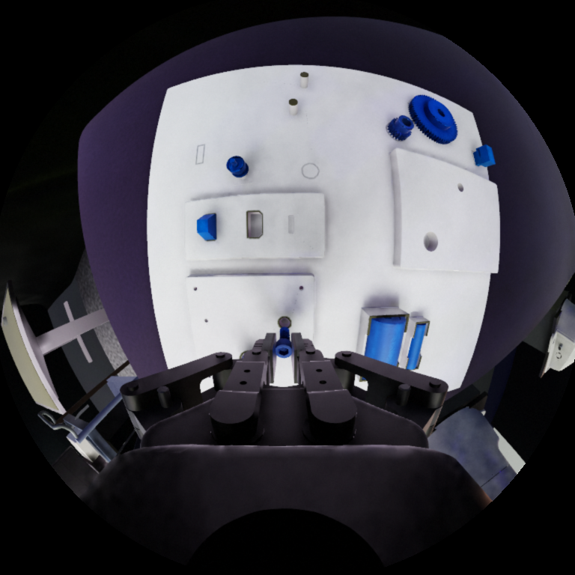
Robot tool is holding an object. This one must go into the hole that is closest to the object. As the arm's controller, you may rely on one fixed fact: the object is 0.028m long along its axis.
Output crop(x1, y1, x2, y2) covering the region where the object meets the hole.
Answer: crop(250, 290, 350, 390)
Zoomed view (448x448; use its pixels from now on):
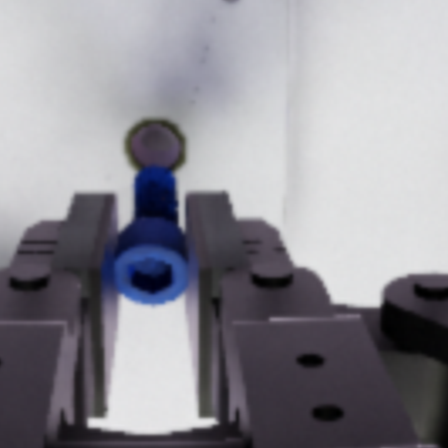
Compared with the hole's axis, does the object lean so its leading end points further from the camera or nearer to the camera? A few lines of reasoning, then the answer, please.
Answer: Leading end at (155, 182)
20 mm back along its center line: (152, 245)
If it were straight, that would be at (150, 231)
The difference has a component of 14.5 px further from the camera
At about 5.36 px/mm, that's 14.5 / 5.36 = 2.7 mm
Its back end leans asin(2.7 / 20) = 8° that way, so its leading end points nearer to the camera
=> nearer
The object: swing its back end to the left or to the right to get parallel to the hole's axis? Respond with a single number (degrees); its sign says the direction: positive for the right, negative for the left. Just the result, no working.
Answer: -2
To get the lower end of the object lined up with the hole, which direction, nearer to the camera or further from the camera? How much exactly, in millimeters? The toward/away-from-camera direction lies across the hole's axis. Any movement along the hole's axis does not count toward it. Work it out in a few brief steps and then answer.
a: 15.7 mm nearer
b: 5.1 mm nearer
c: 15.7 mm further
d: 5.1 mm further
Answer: Leading end at (155, 182), hole at (156, 148)
Gap along the axis ≈ 3.8 mm
Pushed straight in, it lands at (156, 173)
Its miss has a component of 25.1 px further from the camera
Scale that way ≈ 4.93 px/mm
Offset = 25.1 / 4.93 = 5.1 mm
=> b
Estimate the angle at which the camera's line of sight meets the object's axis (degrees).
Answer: 32°
